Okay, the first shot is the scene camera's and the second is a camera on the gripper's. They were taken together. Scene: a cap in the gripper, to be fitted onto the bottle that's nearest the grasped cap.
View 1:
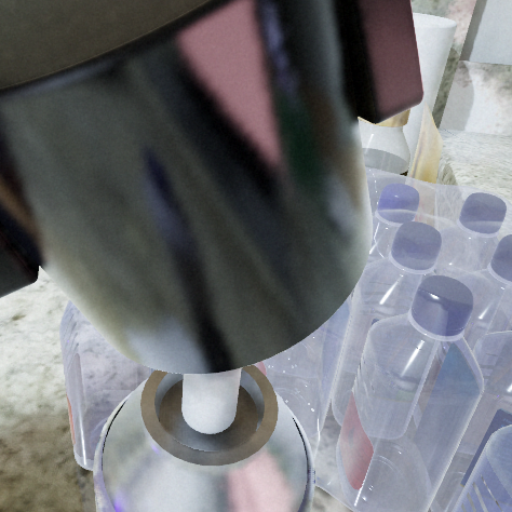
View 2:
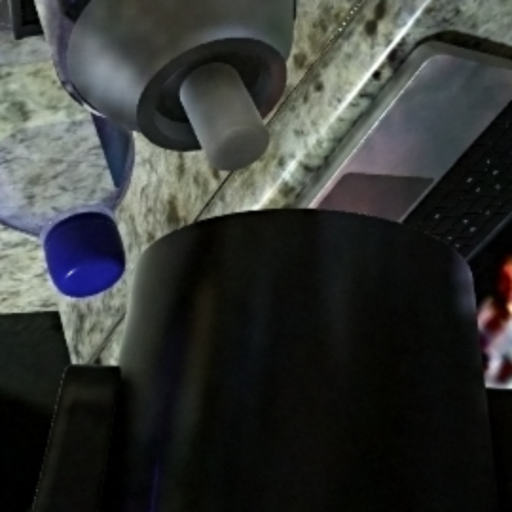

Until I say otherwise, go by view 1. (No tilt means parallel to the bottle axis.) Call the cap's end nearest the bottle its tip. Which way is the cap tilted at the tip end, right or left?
Right

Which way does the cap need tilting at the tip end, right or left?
Left

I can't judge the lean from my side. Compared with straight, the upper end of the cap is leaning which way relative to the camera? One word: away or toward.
toward

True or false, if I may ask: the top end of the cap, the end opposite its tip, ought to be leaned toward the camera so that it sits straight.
False
